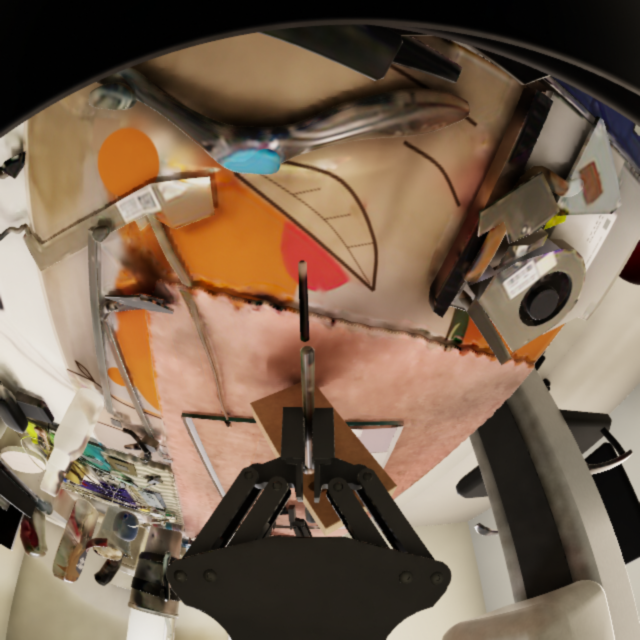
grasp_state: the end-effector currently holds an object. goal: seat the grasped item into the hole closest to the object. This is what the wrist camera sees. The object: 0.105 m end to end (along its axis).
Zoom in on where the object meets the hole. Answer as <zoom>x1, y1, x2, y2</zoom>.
<zoom>240, 420, 360, 540</zoom>
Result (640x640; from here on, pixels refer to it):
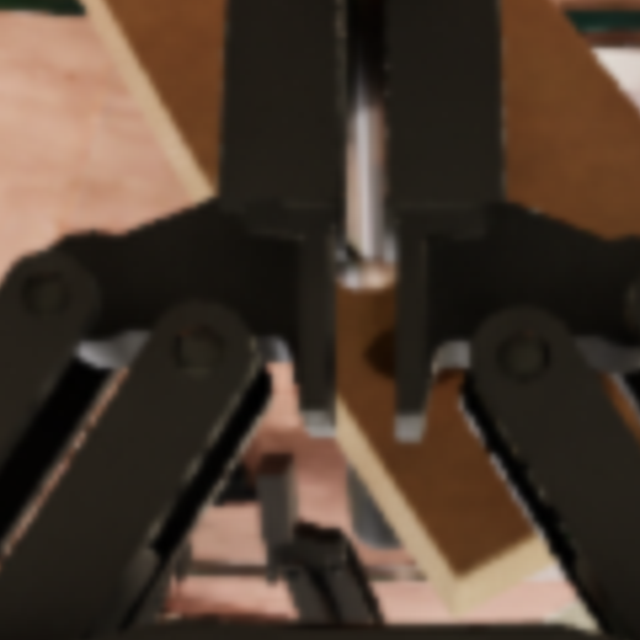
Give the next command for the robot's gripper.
Shift the object 5 mm to the right and 4 mm further from the camera. Then push it straight in.
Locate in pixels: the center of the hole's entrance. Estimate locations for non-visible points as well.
(419, 331)
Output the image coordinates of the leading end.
(367, 251)
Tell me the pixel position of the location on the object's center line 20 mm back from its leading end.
(362, 138)
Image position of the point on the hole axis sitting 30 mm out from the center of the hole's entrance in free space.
(420, 201)
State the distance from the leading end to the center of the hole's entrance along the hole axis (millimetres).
27
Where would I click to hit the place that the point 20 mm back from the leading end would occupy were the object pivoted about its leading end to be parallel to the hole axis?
(362, 144)
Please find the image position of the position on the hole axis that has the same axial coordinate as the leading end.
(420, 214)
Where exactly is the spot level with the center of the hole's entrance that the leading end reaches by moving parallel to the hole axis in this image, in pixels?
(372, 364)
